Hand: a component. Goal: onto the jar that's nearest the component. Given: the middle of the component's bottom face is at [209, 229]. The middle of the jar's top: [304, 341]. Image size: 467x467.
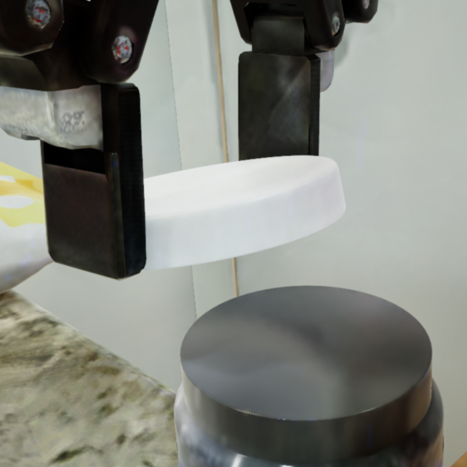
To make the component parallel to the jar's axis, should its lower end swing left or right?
left
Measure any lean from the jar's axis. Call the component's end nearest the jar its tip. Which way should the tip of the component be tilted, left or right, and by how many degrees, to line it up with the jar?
Left, 6 degrees
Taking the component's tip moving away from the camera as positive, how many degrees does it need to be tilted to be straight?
11°
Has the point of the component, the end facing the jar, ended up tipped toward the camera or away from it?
Toward the camera
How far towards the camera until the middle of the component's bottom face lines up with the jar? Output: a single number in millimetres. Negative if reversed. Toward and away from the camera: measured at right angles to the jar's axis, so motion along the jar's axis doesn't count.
15
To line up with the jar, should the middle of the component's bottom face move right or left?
right
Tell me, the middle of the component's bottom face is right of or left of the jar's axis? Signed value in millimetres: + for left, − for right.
21
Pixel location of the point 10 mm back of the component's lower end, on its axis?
[201, 189]
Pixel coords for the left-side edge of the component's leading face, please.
[74, 252]
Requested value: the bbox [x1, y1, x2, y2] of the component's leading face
[72, 197, 346, 272]
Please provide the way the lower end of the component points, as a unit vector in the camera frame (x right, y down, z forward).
[0.17, 0.96, 0.21]
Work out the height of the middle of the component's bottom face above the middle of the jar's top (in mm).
23
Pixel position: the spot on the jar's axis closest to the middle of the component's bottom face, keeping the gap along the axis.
[300, 251]
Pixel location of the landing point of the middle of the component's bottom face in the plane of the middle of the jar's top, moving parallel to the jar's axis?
[216, 314]
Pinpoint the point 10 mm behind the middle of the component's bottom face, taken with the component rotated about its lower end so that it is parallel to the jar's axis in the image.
[205, 190]
